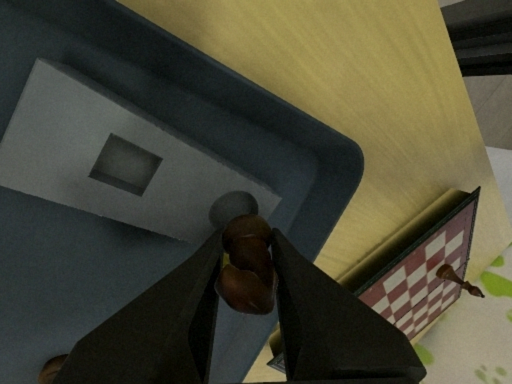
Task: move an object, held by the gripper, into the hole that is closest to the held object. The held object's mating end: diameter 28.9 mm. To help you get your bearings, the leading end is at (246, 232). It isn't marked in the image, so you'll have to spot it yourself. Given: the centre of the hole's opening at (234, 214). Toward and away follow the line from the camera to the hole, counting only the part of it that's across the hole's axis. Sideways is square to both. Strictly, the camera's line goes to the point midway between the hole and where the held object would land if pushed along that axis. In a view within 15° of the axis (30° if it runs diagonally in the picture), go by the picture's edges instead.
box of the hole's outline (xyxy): [208, 190, 258, 235]
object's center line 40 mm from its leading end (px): (257, 296)
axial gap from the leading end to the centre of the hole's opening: 10.5 mm
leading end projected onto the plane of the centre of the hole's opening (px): (240, 223)
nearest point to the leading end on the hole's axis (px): (239, 223)
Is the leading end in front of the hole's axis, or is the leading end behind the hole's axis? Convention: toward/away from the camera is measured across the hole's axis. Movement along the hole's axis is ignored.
behind
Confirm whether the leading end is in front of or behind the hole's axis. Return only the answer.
behind
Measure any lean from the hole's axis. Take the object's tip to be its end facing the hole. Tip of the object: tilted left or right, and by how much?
Right by 13°
